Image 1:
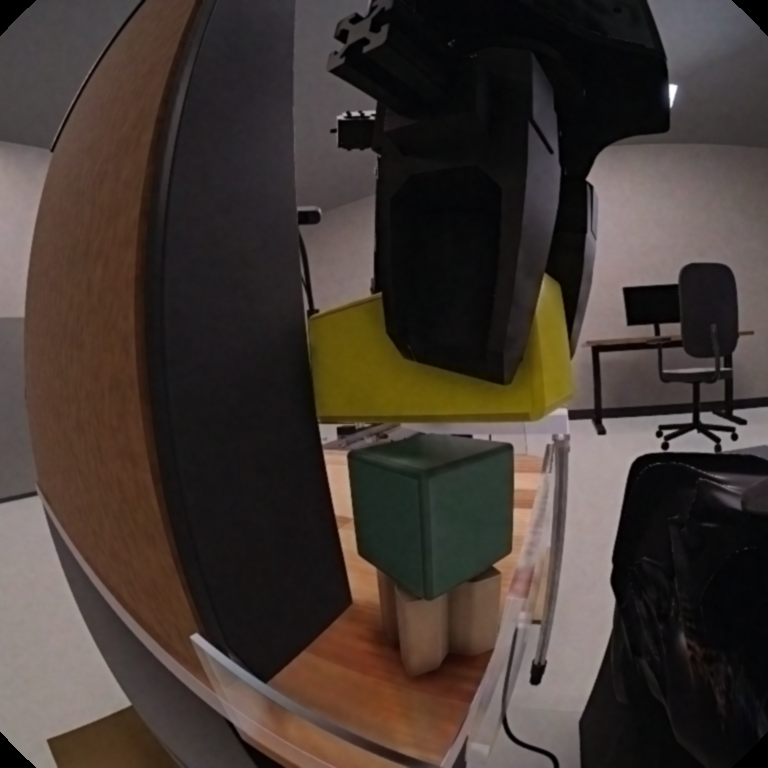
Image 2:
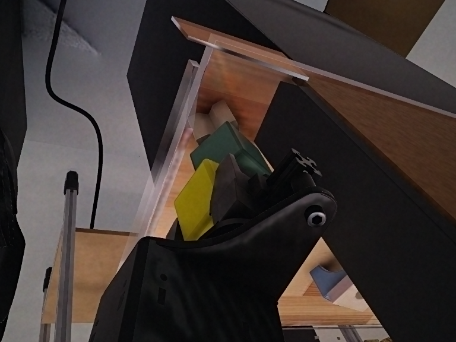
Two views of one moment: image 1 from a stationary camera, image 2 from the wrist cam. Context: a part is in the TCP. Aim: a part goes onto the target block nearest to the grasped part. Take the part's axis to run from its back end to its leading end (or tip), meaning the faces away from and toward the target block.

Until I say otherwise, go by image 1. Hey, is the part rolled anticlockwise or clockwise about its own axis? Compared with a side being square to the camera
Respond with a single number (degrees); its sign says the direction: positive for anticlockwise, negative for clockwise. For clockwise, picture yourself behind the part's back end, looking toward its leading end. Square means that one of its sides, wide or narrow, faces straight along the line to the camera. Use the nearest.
-33

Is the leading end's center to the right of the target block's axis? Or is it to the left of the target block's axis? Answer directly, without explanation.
right

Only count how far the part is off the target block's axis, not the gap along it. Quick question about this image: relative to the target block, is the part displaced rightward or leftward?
It's displaced rightward.

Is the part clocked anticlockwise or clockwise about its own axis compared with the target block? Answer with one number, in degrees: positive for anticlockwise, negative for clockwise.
+14

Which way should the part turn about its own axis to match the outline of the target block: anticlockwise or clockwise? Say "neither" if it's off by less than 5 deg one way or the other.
clockwise

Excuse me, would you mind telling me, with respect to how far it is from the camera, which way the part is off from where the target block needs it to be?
Too far from the camera

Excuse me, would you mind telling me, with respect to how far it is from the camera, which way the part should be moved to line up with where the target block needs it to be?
Nearer the camera

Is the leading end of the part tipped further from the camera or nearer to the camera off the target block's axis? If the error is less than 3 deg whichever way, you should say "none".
none

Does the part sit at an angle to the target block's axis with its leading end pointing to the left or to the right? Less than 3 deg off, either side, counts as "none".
none
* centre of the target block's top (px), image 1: (428, 447)
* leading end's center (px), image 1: (438, 414)
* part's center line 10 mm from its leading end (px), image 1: (434, 373)
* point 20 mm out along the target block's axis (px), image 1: (422, 362)
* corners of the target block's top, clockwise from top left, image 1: (344, 450), (432, 431), (516, 441), (421, 472)
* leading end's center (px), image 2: (237, 197)
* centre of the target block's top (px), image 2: (239, 183)
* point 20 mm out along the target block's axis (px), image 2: (251, 208)
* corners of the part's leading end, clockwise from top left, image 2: (204, 156), (296, 194), (264, 231), (171, 201)
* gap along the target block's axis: 7.2 mm
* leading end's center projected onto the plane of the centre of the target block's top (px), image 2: (233, 188)
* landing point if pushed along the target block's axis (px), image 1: (440, 443)
